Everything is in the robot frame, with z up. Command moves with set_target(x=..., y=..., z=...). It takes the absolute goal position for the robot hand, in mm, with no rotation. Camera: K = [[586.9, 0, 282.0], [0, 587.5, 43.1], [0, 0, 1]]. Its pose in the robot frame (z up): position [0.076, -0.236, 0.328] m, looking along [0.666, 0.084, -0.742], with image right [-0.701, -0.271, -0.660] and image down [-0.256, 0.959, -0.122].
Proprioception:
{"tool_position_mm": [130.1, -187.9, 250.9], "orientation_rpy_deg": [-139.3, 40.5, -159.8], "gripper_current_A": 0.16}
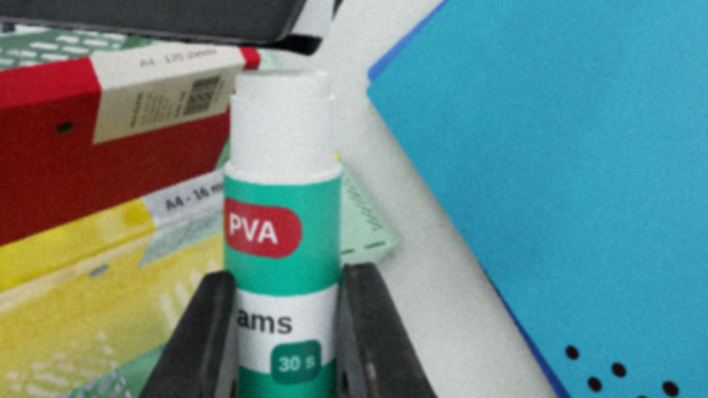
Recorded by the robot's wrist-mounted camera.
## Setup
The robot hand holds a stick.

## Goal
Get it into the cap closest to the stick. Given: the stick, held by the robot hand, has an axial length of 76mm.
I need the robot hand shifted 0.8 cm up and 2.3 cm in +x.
set_target(x=153.1, y=-187.9, z=258.9)
